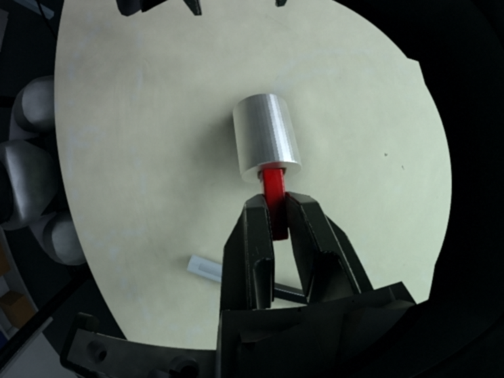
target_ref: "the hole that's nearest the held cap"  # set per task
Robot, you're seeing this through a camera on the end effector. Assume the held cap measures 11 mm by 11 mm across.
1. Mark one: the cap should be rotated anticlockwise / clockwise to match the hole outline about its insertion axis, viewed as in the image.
anticlockwise
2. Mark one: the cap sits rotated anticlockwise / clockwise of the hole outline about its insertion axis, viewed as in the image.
clockwise
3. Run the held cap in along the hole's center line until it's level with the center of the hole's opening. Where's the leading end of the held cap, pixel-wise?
(270, 170)
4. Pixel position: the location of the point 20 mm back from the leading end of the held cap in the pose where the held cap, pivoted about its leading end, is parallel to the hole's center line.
(277, 210)
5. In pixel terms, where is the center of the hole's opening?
(271, 173)
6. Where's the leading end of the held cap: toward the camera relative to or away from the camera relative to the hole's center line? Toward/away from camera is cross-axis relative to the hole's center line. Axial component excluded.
toward
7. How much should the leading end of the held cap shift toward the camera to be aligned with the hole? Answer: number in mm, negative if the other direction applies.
-5.0
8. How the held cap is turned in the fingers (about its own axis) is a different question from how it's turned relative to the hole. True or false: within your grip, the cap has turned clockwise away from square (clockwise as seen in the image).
True
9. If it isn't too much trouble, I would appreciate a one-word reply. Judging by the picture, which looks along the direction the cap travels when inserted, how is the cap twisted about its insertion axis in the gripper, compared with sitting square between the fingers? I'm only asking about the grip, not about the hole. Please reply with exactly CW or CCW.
CW
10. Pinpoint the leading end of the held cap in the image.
(270, 172)
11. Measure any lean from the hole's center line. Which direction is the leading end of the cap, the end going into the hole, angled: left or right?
right
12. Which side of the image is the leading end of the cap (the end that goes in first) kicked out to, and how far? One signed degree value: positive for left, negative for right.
-3.6°
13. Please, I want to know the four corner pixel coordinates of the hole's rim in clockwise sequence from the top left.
(258, 170), (286, 167), (283, 176), (258, 179)
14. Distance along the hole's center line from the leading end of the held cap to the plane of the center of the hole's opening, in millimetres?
1.0 mm
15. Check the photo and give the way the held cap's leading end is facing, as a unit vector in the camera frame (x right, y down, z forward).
[-0.07, -0.96, 0.27]
